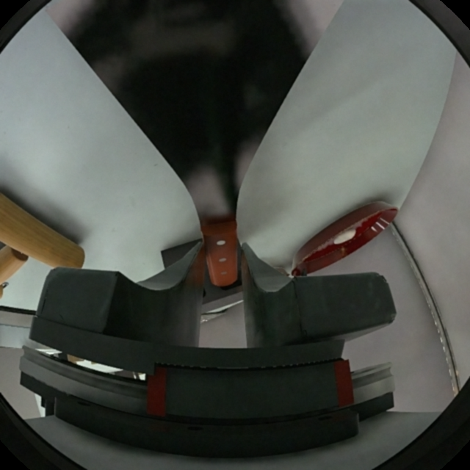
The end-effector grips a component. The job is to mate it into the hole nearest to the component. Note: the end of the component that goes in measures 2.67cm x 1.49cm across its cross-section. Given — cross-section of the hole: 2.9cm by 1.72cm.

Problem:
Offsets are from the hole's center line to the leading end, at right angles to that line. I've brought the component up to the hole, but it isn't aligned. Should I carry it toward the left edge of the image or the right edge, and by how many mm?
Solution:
The right edge, 8.8 mm
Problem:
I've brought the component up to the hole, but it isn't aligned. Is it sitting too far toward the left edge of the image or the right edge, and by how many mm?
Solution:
The left edge, 8.8 mm
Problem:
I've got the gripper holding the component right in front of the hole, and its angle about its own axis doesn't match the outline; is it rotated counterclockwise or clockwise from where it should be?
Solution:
It's rotated 9° clockwise from where it should be.
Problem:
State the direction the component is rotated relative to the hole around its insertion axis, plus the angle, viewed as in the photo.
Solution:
clockwise, 9°
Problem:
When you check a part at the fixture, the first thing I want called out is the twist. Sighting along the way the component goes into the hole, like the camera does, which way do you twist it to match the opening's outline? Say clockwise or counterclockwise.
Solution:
counterclockwise
